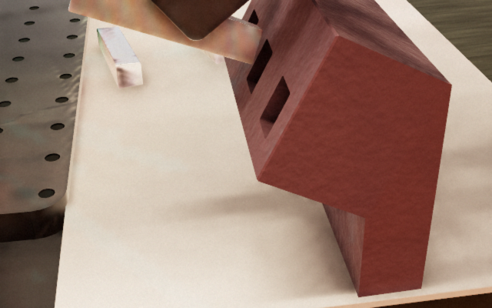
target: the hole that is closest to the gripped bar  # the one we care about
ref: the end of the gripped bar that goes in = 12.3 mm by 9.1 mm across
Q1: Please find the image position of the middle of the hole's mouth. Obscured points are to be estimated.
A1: [259, 66]
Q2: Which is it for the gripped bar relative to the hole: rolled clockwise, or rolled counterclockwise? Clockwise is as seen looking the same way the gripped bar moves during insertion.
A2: Counterclockwise
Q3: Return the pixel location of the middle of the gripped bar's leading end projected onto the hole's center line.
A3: [249, 62]
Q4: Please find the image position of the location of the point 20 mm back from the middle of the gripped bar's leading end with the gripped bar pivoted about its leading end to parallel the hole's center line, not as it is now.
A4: [197, 20]
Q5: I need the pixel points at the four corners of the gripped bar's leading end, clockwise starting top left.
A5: [258, 25], [264, 30], [252, 65], [246, 58]
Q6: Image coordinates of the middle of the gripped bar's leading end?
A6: [255, 44]
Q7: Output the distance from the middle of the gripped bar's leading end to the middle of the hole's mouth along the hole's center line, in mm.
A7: 3
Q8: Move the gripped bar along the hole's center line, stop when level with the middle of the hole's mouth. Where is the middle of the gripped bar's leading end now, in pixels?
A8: [264, 48]
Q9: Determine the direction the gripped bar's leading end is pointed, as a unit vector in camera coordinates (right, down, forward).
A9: [0.93, 0.25, 0.28]
